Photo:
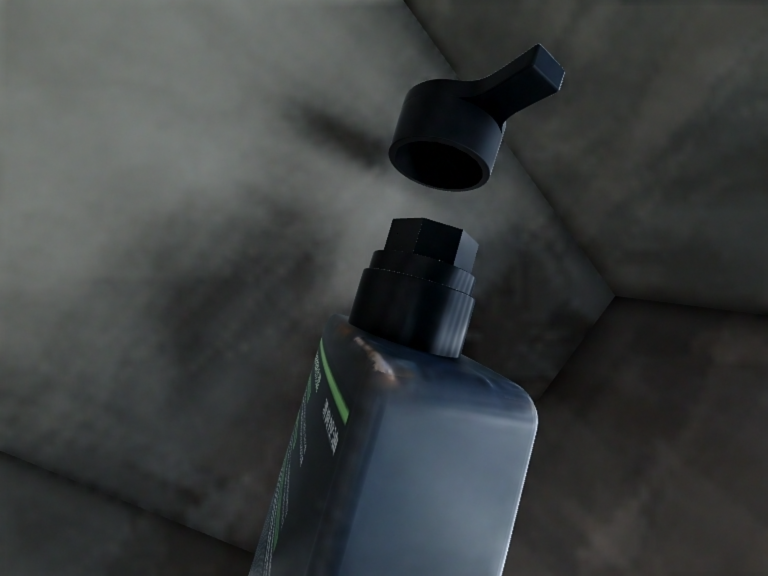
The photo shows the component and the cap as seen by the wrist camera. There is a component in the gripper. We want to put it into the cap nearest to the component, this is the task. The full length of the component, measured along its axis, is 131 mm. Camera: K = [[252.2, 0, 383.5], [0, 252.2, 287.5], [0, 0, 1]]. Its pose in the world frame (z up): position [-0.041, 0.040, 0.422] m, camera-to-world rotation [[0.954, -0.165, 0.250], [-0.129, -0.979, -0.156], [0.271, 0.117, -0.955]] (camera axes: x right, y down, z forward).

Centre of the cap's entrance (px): (437, 168)
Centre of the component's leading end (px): (431, 236)
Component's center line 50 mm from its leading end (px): (380, 414)
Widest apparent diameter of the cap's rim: 91 px
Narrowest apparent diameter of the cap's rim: 44 px
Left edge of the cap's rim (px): (394, 157)
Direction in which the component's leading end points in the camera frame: [0.28, -0.96, 0.06]
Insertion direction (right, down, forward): [0.29, -0.96, -0.03]

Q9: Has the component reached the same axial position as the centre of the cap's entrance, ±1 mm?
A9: No
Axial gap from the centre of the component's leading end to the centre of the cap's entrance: 20.7 mm
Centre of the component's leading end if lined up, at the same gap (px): (416, 236)
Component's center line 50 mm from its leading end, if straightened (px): (379, 405)
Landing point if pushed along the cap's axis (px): (454, 163)

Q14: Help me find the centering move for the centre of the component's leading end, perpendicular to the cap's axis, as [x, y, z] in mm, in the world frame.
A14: [-1.8, 0.8, -6.5]

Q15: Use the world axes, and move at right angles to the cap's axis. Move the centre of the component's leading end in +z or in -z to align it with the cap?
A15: -z

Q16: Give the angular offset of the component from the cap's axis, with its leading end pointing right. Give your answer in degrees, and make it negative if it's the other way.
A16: -1

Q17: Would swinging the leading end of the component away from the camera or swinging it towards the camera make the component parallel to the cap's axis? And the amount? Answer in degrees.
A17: Towards, 5°

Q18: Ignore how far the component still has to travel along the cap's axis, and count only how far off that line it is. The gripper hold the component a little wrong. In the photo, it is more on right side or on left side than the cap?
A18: Right side

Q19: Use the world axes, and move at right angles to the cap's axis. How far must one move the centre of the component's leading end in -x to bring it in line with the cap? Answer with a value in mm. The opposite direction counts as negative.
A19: +1.8

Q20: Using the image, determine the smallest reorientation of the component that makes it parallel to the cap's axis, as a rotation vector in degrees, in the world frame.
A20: [5, -2, 1]

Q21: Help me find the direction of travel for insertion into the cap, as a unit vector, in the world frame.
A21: [0.43, 0.90, 0.00]

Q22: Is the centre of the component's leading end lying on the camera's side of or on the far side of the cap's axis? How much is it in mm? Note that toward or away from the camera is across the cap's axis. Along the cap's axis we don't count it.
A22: Camera's side, 5.3 mm

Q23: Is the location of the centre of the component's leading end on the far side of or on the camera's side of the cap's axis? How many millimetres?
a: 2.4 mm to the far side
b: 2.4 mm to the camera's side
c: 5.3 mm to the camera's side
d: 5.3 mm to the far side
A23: c
